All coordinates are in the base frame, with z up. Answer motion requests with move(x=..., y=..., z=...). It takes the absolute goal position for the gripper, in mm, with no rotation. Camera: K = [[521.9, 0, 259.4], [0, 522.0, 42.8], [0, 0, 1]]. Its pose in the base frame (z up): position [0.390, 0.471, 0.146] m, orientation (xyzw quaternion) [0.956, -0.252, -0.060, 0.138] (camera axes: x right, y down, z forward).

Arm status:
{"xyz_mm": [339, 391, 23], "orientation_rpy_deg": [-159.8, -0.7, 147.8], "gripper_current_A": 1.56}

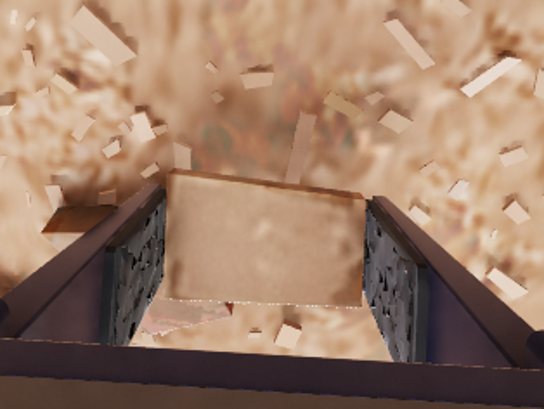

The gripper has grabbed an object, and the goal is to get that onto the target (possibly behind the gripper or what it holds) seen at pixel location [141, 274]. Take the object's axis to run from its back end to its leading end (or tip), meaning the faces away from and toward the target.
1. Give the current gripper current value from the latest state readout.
1.56 A
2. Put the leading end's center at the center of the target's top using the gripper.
move(x=295, y=392, z=17)
